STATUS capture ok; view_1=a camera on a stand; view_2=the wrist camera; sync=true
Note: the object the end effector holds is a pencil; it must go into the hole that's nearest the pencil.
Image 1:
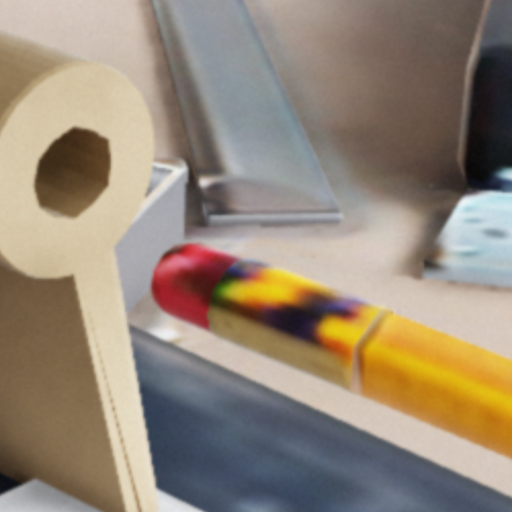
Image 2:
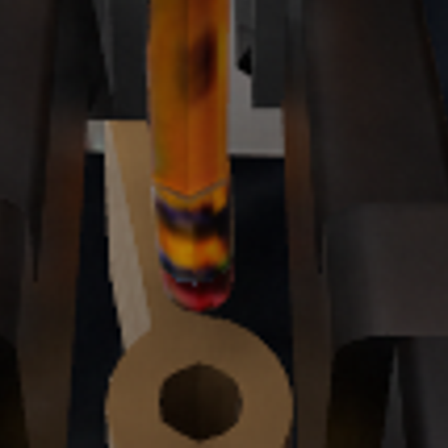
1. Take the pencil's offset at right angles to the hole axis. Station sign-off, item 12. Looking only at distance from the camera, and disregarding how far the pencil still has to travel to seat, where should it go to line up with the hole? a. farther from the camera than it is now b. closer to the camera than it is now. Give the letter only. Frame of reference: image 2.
b
